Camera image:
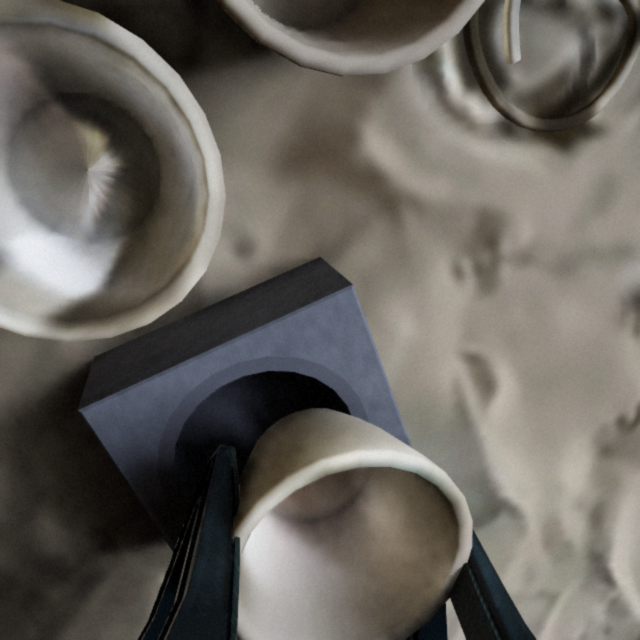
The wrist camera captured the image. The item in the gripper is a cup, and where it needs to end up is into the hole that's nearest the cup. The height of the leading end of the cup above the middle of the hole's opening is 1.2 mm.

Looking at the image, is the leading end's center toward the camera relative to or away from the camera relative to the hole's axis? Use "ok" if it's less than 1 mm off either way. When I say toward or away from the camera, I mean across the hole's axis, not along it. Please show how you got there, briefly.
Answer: Leading end at [309, 459], hole at [268, 454]
Gap along the axis ≈ 1.2 mm
Pushed straight in, it lands at [308, 457]
Its miss has a component of 17.3 px away from the camera
Scale that way ≈ 3.07 px/mm
Offset = 17.3 / 3.07 = 5.6 mm
Answer: Away
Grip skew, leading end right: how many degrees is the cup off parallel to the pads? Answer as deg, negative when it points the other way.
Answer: -1
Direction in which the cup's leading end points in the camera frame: [-0.25, -0.33, 0.91]
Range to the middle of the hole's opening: 14.9 cm
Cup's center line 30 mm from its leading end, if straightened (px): [341, 536]
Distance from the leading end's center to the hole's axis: 11.1 mm
